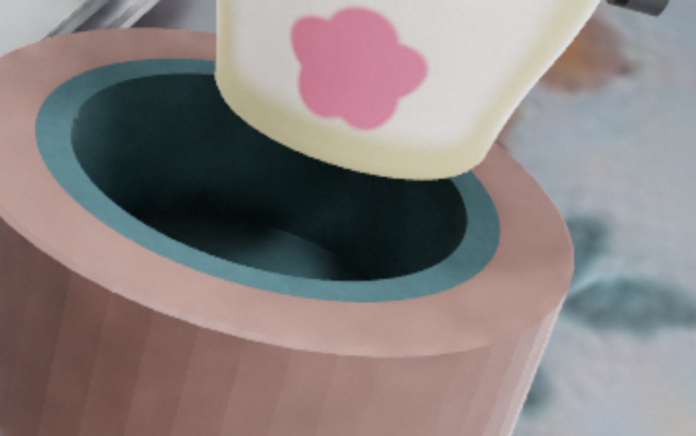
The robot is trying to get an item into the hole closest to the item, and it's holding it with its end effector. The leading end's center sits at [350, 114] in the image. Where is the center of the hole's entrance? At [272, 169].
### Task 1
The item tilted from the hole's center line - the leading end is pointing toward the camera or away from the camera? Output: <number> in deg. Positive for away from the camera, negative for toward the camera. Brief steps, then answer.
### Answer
If it were straight, the item would be seen about 66° from end-on
It's seen about 69° from end-on
Its back end leans 69 - 66 = 3° away from the camera, so its leading end points toward the camera
Answer: -3

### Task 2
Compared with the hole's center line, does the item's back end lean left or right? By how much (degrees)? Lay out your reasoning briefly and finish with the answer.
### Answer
Leading end at [350, 114]
10 mm back along its center line: [370, 50]
If it were straight, that would be at [368, 51]
The difference has a component of 1.0 px right
At about 7.12 px/mm, that's 1.0 / 7.12 = 0.1 mm
Its back end leans asin(0.1 / 10) = 1° that way, so its leading end points left
Answer: right, 1 deg

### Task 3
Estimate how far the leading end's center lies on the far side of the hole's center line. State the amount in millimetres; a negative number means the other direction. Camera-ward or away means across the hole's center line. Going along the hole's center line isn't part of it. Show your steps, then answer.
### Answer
Leading end at [350, 114], hole at [272, 169]
Gap along the axis ≈ 8.9 mm
Pushed straight in, it lands at [334, 167]
Its miss has a component of 18.4 px away from the camera
Scale that way ≈ 3.06 px/mm
Offset = 18.4 / 3.06 = 6.0 mm
Answer: +6.0
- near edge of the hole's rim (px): [241, 265]
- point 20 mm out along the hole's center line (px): [306, 42]
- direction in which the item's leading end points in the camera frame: [-0.26, 0.82, 0.50]
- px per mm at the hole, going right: 7.0
